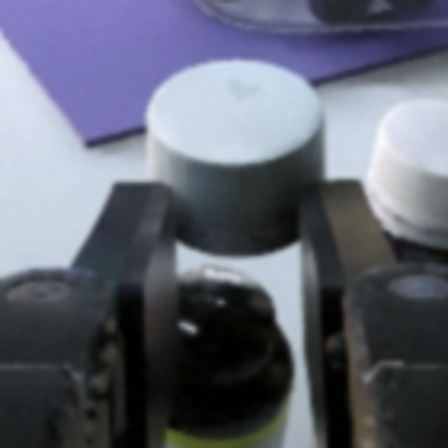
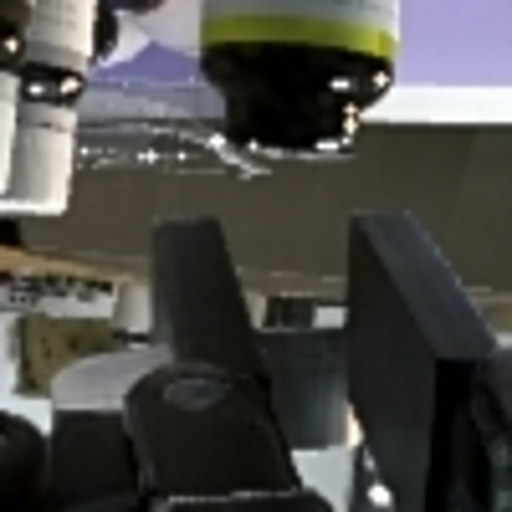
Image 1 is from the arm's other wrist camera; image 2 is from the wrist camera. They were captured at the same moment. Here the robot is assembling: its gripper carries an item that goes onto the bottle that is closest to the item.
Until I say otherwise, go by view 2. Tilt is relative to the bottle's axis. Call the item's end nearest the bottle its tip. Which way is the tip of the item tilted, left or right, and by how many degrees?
Left, 7 degrees

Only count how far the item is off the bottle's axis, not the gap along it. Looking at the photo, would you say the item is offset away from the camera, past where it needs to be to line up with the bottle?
No

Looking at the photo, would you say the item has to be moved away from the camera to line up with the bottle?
Yes
